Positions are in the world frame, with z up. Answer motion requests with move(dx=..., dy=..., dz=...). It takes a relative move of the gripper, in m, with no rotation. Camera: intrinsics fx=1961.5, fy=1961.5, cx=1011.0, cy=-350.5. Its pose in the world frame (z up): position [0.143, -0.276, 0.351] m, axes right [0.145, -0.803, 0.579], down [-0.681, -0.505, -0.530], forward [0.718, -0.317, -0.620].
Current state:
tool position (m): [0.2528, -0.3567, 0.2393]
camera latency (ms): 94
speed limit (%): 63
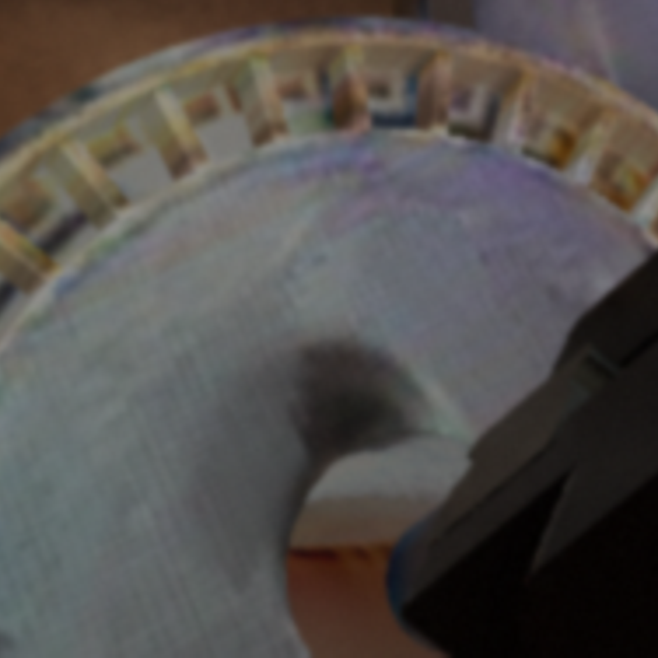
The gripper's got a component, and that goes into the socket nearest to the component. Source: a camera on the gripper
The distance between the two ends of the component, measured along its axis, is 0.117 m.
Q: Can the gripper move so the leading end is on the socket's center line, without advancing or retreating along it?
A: move(dx=0.0022, dy=0.0029, dz=0.0000)
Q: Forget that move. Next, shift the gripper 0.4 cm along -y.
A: move(dx=0.0000, dy=-0.0040, dz=0.0000)
